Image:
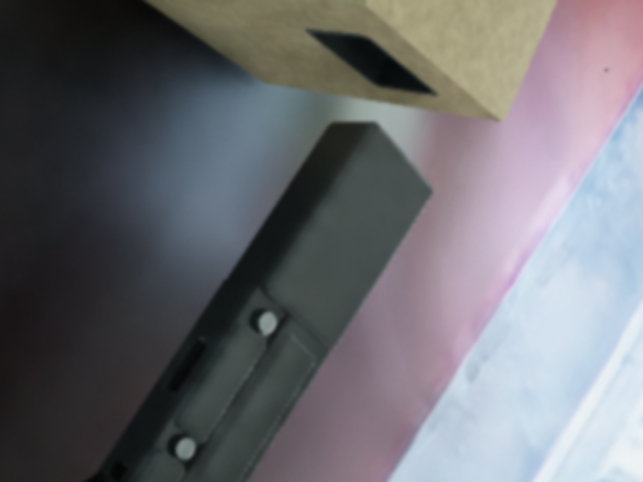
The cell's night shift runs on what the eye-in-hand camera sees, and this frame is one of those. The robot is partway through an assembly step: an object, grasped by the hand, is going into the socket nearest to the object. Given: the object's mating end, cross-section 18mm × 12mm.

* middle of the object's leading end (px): (384, 154)
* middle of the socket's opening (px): (372, 63)
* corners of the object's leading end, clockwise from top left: (329, 117), (377, 117), (439, 190), (391, 187)
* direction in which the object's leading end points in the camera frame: [0.54, -0.83, 0.14]
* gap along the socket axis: 11 mm
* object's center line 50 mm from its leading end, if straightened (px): (265, 433)
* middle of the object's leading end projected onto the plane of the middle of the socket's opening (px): (412, 88)
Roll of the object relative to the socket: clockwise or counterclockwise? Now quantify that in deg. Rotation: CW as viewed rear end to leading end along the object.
counterclockwise, 10.0°
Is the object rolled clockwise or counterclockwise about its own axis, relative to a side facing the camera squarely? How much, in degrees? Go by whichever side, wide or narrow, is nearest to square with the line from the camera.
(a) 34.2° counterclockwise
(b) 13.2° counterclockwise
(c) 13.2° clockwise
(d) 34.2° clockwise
d
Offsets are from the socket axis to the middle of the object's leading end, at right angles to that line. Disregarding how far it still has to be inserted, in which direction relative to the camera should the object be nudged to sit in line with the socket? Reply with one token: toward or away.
toward
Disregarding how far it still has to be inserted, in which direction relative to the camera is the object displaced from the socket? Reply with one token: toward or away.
away
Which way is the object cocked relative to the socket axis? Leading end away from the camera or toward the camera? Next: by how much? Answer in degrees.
away, 12.1°
